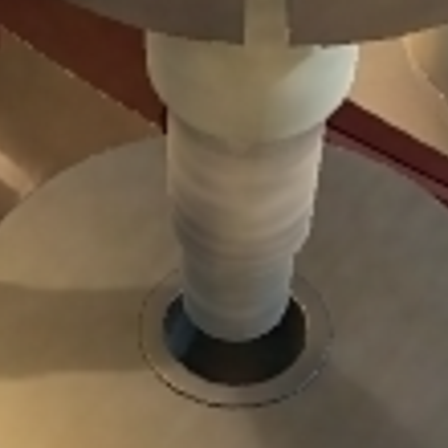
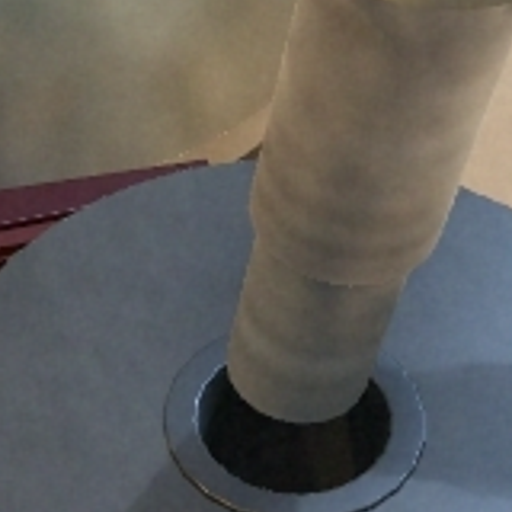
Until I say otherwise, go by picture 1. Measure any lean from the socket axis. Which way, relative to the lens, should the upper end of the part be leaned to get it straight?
Away from the lens
